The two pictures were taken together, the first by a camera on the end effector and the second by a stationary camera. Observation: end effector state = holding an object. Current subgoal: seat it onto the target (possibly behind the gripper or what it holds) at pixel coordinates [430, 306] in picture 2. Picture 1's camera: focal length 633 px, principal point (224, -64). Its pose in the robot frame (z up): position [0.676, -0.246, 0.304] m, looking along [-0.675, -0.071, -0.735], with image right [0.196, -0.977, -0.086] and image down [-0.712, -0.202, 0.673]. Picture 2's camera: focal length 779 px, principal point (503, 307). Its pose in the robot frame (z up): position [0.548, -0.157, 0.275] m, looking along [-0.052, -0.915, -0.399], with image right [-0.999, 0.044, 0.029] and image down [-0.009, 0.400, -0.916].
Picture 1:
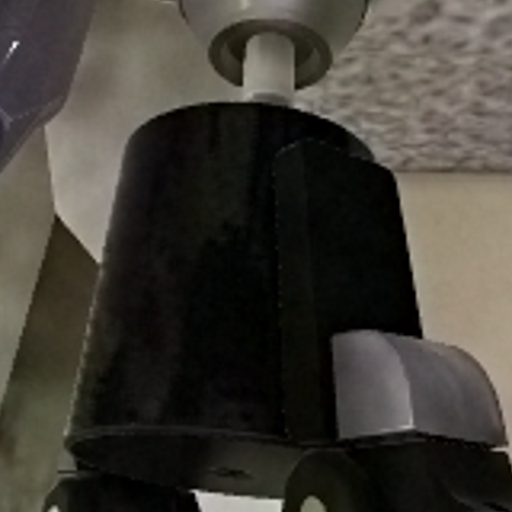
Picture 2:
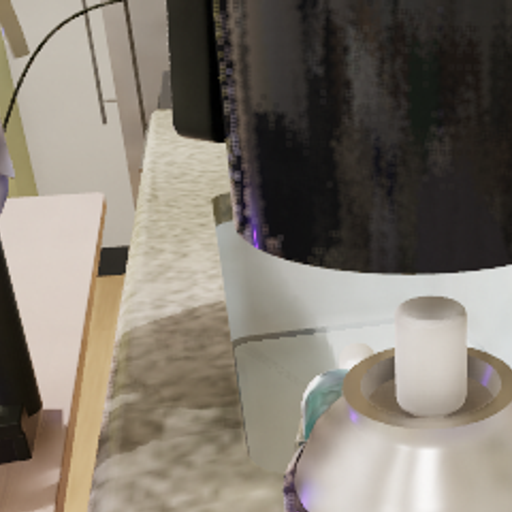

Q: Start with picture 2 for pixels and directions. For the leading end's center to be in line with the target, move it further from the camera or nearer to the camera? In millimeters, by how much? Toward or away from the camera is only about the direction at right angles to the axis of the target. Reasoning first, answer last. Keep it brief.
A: Picture 2: leading end at (415, 212), target at (430, 306)
Picture 1: leading end at (249, 172), target at (267, 108)
Let g be the gap along the axis, d the offset away from picture 2's camera, and s the offset to the right in picture 2
s ≈ -2.1 mm
In picture 2 it looks 14.2 mm out along the axis: 0.92 g + 0.4 d = 14.2
In picture 1 it looks -3.2 mm across the axis (right is positive): 0.99 d - 0.17 s = -3.2
Solving: g = 17.0 mm, d = -3.6 mm
Final answer: Further, 3.6 mm
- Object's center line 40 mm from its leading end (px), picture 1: (235, 411)
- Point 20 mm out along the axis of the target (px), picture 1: (264, 193)
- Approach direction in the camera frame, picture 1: [0.09, -0.67, 0.73]
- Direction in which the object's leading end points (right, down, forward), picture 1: [0.09, -0.67, 0.74]
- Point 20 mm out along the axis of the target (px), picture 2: (429, 187)
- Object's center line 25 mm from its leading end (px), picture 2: (412, 38)
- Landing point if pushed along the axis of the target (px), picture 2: (417, 316)
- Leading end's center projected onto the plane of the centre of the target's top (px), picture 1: (253, 100)
